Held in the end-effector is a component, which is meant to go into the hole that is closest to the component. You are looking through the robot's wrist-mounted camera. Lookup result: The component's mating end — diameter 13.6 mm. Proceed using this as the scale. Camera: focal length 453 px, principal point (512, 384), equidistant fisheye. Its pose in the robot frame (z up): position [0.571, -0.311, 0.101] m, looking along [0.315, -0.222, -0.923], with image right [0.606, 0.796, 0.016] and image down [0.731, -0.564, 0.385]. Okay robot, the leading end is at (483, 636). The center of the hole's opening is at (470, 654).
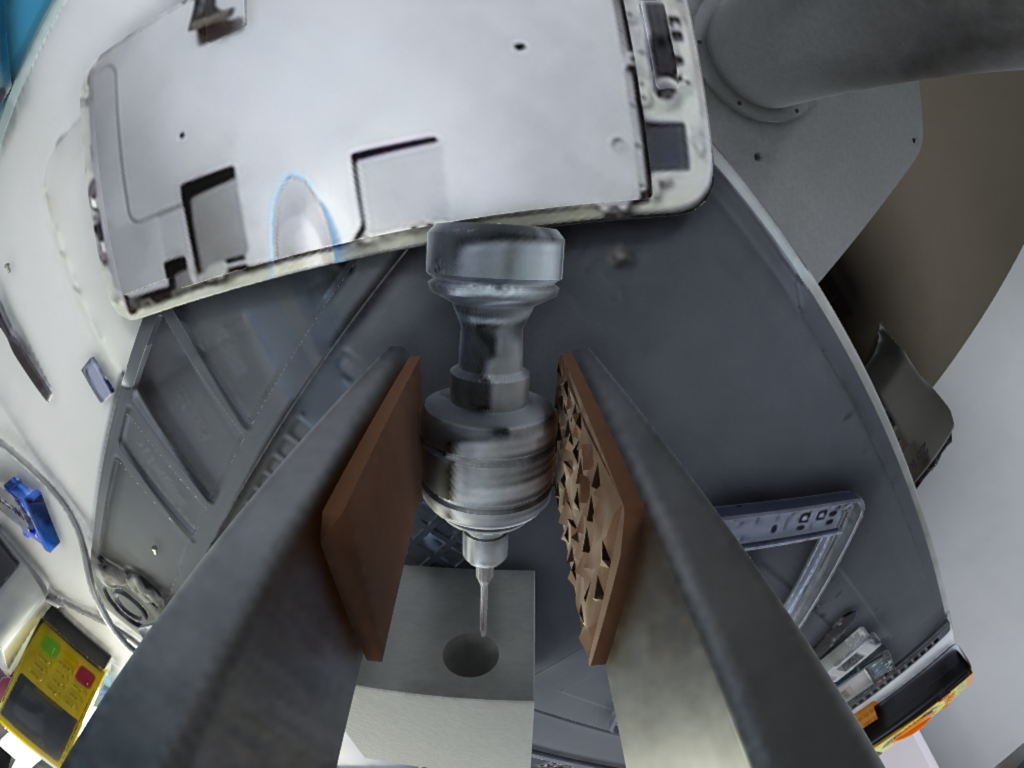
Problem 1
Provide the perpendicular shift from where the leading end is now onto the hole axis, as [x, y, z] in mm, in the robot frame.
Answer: [-2.0, -2.7, 1.6]

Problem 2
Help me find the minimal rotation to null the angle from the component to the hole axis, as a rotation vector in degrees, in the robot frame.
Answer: [3, 4, 4]

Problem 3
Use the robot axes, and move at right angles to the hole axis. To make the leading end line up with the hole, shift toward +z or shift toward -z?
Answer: +z

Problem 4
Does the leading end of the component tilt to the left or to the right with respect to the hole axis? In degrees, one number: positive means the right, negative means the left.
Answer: -4

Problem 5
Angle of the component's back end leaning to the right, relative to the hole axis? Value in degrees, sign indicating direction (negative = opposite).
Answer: 4

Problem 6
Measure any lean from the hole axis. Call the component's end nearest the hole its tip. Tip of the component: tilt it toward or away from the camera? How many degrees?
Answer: Away, 4°

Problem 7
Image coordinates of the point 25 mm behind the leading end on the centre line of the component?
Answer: (484, 561)

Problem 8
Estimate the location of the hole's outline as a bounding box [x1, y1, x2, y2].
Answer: [442, 633, 499, 677]

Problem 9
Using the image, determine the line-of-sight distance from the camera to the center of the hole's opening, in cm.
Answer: 12.2 cm

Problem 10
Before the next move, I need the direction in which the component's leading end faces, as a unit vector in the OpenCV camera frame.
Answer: [-0.05, 0.95, 0.30]

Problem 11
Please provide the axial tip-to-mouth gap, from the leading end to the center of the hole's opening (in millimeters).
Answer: 6

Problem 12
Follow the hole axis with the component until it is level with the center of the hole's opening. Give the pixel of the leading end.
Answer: (484, 649)

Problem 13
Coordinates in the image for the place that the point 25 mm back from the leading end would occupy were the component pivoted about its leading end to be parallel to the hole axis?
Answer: (476, 568)
